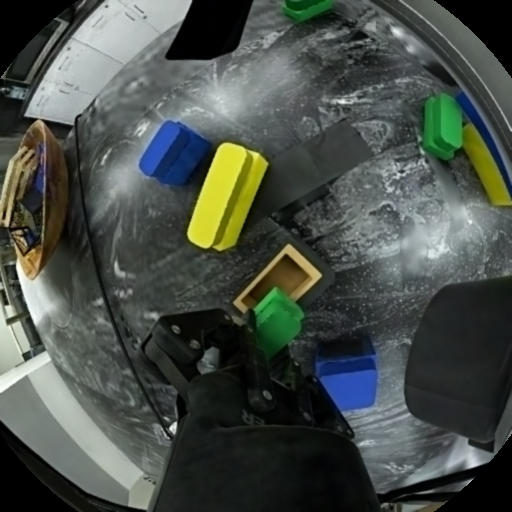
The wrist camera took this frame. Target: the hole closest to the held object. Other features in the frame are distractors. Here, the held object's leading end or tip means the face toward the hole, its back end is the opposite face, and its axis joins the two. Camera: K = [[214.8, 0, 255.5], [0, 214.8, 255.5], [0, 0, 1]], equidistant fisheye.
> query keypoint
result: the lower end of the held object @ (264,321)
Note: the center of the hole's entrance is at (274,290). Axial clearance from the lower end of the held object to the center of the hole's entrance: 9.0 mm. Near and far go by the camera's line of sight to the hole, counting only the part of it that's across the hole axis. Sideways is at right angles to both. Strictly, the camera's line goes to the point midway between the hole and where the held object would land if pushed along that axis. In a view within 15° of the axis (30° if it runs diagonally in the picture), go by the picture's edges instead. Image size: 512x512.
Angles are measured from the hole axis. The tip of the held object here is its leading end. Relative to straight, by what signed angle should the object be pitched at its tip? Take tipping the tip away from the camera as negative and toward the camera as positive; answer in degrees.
+8°

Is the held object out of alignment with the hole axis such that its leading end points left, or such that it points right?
Left

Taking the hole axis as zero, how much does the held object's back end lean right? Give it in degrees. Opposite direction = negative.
13

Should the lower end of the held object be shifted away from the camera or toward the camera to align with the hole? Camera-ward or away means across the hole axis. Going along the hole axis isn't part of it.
Toward

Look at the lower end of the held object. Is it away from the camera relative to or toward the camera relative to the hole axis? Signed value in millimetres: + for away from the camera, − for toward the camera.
28

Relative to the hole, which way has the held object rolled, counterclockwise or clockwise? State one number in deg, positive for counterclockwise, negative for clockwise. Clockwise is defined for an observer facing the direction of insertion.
0

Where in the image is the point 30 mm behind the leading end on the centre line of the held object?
(265,338)

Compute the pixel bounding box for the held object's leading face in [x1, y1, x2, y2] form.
[229, 286, 301, 352]

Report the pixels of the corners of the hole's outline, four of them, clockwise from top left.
(286,252), (313,278), (264,323), (240,300)

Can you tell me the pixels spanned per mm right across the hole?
1.1

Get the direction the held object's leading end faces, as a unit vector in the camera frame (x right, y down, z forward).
[0.01, -0.16, 0.99]

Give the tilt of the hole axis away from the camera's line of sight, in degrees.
22 deg

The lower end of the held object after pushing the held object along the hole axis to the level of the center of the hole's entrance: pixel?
(266,317)
